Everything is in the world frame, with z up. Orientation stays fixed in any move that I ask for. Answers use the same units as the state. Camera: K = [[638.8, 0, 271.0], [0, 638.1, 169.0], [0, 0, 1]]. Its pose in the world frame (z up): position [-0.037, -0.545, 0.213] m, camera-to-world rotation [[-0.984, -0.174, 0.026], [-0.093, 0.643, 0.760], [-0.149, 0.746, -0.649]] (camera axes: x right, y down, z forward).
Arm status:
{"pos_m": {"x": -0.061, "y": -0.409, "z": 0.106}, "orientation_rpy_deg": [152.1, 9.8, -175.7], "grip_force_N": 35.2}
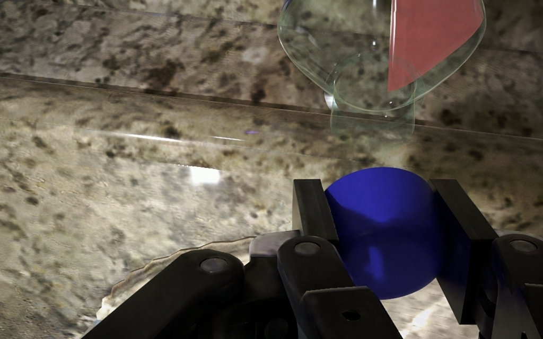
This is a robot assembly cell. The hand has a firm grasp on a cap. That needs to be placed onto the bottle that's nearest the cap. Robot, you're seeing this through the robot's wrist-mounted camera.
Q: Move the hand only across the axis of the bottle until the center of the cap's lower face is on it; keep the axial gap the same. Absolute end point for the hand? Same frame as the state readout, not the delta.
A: {"x": -0.059, "y": -0.405, "z": 0.106}
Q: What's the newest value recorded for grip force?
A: 35.2 N
